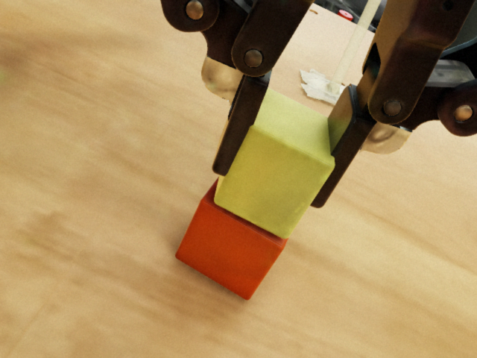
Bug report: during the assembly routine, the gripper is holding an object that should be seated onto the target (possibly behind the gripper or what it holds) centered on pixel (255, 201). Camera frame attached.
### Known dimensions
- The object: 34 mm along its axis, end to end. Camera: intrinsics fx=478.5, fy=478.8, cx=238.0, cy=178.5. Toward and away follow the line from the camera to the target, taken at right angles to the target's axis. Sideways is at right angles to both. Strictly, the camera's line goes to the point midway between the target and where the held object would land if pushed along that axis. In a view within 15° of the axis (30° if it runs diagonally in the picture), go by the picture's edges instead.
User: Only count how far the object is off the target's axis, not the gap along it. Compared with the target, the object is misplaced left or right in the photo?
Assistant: Left
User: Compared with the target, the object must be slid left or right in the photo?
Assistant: Right
